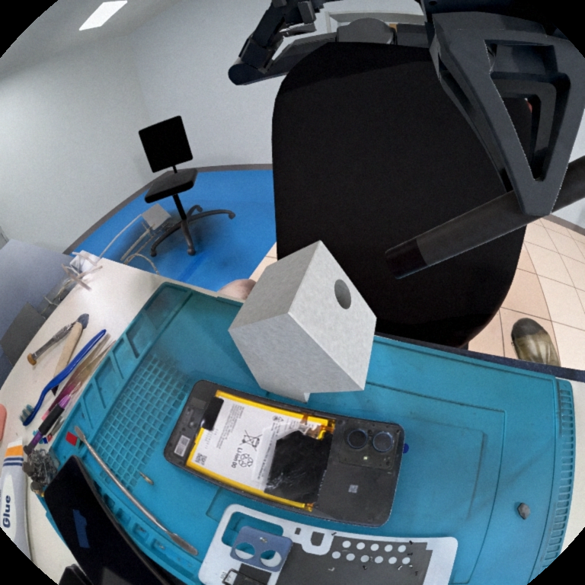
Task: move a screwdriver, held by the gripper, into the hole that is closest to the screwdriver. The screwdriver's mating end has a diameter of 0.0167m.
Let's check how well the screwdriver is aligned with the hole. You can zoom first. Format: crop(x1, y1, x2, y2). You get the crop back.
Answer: crop(290, 140, 500, 350)
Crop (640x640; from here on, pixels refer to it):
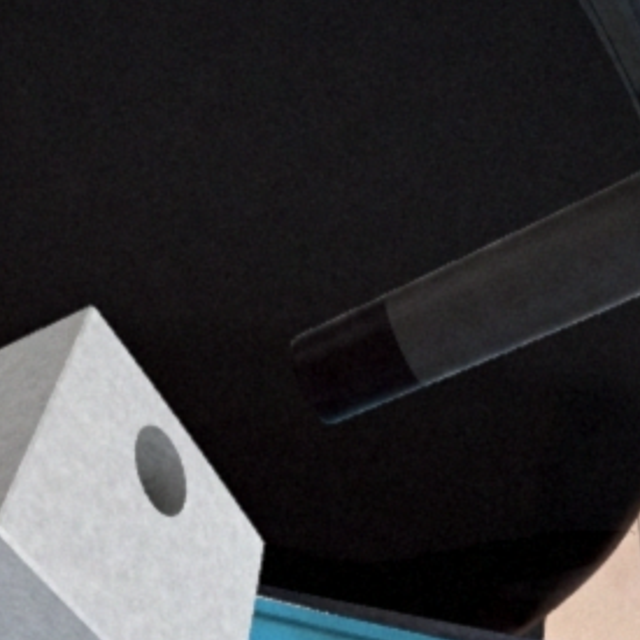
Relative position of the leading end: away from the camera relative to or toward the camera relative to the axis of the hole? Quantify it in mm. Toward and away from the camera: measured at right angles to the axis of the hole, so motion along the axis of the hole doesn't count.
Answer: away, 9.1 mm
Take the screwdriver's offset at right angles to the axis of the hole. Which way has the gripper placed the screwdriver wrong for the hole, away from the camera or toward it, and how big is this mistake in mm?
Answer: Away from the camera, 9.1 mm.
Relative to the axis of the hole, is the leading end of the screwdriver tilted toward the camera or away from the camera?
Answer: away
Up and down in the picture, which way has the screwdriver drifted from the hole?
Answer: Up
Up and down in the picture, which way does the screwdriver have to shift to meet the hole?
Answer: Down
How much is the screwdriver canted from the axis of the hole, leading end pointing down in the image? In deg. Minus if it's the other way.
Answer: 4
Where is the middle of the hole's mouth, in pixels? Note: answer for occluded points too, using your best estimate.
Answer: (161, 470)
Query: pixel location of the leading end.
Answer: (311, 381)
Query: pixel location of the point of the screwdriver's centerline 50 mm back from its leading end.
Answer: (568, 266)
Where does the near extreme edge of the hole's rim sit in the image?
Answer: (139, 478)
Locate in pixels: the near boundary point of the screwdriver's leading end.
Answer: (296, 385)
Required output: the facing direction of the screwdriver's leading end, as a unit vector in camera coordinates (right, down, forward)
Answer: [-0.68, 0.32, 0.66]
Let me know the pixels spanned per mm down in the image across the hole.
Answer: 5.4
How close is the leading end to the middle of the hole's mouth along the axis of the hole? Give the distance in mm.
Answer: 29.9 mm
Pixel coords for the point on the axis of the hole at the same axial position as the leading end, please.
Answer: (309, 423)
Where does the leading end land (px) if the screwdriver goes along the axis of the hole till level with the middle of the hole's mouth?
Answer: (171, 429)
